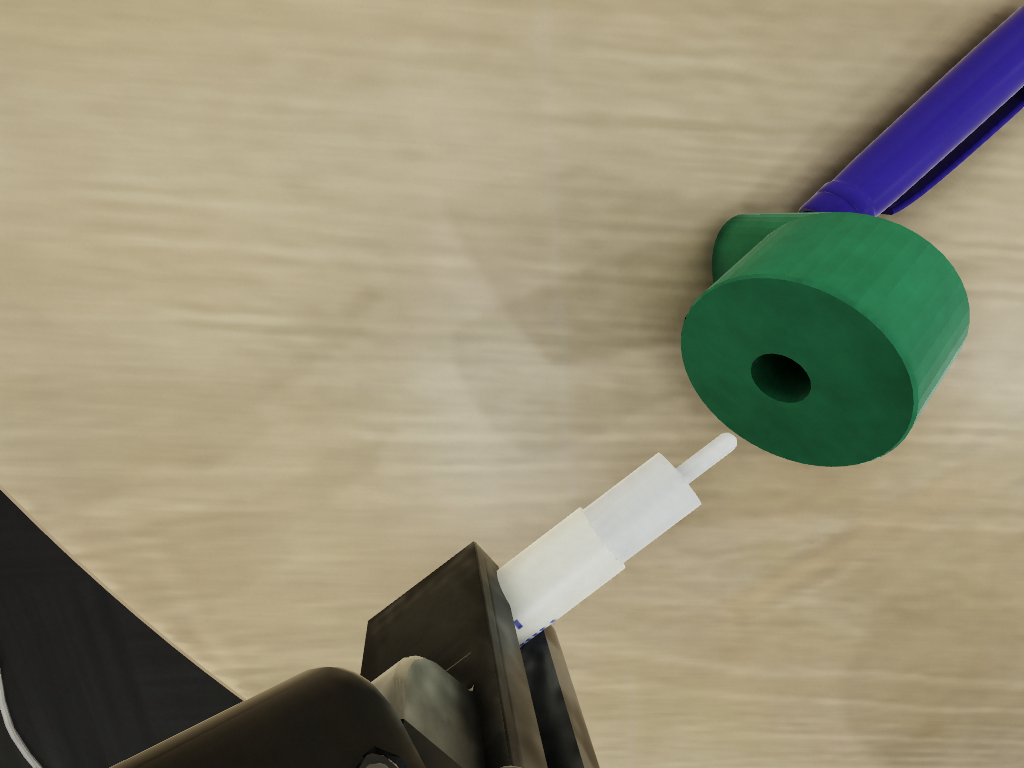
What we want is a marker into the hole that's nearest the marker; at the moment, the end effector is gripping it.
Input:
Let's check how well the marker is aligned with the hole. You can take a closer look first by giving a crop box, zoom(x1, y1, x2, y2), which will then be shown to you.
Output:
zoom(540, 210, 940, 610)
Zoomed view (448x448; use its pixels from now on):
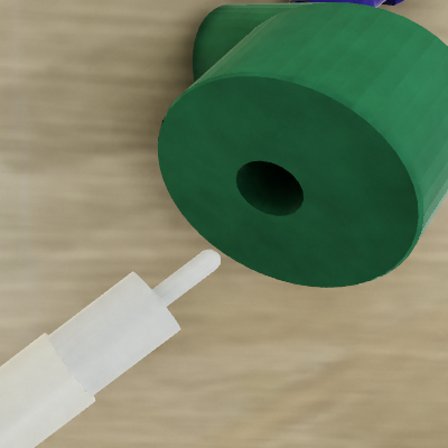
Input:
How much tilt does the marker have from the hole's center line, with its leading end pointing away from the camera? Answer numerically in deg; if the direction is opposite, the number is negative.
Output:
-25
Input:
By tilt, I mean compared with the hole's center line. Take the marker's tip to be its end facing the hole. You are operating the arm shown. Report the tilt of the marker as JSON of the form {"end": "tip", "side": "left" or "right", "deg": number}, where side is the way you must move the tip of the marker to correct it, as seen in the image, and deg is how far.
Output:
{"end": "tip", "side": "left", "deg": 11}
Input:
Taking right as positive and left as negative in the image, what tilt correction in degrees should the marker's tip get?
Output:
-11°
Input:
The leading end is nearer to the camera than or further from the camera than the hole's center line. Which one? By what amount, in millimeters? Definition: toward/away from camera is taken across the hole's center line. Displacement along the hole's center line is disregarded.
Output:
4 mm nearer
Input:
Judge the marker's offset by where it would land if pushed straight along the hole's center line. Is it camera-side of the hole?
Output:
Yes.
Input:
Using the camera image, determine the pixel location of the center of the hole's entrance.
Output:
[268, 188]
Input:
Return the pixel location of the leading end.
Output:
[217, 253]
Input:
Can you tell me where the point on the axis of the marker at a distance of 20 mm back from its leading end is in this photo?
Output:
[99, 343]
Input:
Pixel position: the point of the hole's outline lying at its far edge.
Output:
[253, 206]
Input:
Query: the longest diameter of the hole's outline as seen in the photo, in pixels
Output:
71
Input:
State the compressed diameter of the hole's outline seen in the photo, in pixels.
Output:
48
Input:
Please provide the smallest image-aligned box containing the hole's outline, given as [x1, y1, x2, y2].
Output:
[236, 160, 303, 215]
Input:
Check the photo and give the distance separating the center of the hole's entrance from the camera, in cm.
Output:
10.2 cm
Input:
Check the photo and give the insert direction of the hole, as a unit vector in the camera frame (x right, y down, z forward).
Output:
[0.70, -0.57, 0.43]
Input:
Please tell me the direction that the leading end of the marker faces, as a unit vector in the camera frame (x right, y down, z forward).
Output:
[0.79, -0.61, -0.04]
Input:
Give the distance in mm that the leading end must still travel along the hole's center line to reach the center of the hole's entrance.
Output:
19 mm
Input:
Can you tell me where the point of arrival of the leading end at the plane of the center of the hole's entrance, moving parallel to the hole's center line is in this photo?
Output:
[284, 175]
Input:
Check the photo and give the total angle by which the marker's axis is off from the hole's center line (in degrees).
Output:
27
